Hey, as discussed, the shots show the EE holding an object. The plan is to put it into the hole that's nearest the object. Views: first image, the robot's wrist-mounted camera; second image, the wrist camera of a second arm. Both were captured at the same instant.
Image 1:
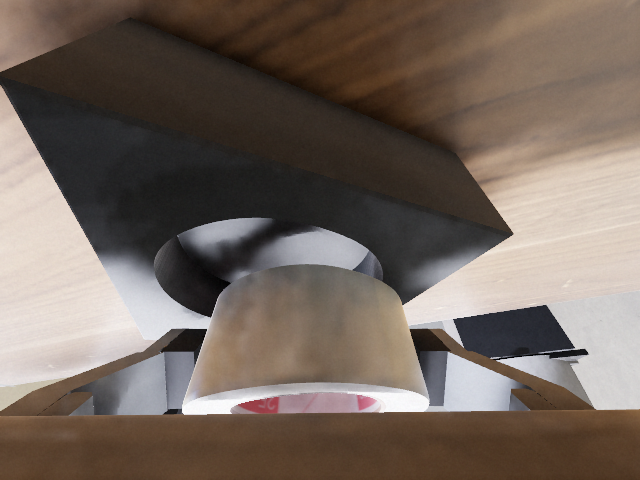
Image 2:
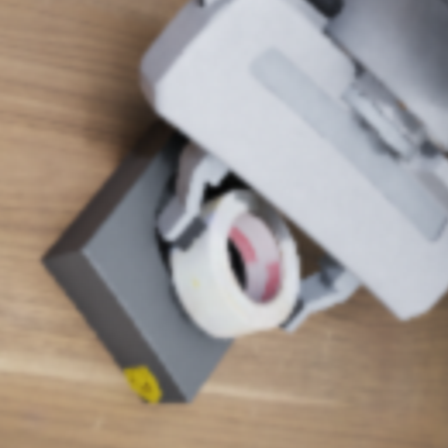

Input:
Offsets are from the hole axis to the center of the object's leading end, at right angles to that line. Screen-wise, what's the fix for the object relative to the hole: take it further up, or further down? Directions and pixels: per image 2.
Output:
Take it further up on the screen.
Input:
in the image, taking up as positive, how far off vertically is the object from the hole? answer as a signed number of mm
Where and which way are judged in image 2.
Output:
-19 mm
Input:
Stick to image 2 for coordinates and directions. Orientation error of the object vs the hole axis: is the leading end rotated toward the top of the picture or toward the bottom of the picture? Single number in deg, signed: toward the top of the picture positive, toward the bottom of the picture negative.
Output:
-6.1
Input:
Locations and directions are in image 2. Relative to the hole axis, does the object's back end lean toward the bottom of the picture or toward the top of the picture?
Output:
Up
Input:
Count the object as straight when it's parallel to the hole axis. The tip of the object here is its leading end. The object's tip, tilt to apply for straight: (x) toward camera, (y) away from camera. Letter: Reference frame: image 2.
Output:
y
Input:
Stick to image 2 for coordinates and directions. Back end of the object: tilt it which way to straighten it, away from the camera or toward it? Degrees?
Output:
Toward the camera, 3.2°
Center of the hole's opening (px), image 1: (275, 291)
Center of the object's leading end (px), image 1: (309, 320)
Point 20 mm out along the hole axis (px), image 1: (270, 357)
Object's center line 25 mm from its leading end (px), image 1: (309, 400)
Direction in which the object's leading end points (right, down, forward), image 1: [-0.02, -0.70, 0.71]
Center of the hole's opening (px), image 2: (206, 234)
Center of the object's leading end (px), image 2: (217, 272)
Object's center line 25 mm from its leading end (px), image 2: (252, 260)
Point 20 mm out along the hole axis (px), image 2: (232, 228)
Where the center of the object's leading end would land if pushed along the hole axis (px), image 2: (212, 273)
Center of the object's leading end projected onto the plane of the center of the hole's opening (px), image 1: (309, 309)
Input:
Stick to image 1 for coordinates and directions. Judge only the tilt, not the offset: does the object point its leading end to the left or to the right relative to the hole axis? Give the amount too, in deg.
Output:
Right, 1.6°
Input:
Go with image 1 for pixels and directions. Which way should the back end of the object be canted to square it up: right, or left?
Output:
It should be canted right.
